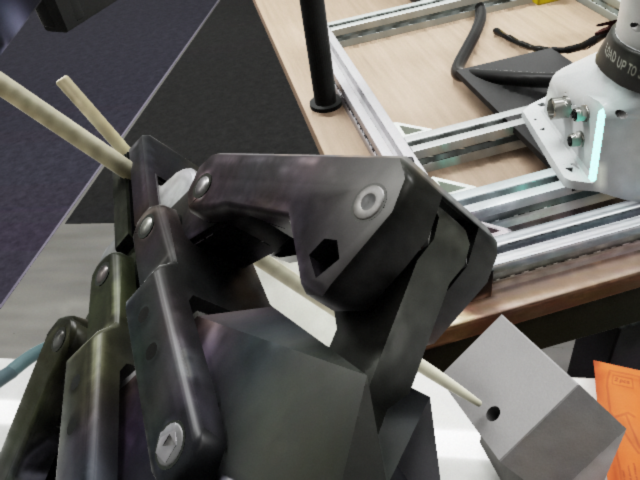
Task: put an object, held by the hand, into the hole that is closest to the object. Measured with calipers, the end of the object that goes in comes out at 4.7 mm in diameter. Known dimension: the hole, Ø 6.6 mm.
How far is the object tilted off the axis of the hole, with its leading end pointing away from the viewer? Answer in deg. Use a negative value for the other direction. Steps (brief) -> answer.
If it were straight, the object would be seen about 45° from end-on
It's seen about 39° from end-on
Its back end leans 45 - 39 = 6° toward the viewer, so its leading end points away from the viewer
Answer: +6
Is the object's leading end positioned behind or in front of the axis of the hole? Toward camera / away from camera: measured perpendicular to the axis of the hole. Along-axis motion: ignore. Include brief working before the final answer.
Leading end at (479, 403), hole at (493, 413)
Gap along the axis ≈ 5.1 mm
Pushed straight in, it lands at (486, 409)
Its miss has a component of 7.3 px away from the viewer
Scale that way ≈ 1.89 px/mm
Offset = 7.3 / 1.89 = 3.9 mm
Answer: Behind
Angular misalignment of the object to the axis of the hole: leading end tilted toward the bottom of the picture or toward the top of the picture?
Up
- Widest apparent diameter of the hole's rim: 16 px
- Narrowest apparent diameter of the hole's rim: 13 px
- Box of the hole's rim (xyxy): [486, 406, 500, 421]
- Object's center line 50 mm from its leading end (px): (402, 352)
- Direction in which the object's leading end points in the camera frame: [0.70, 0.52, 0.49]
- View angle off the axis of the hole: 44°
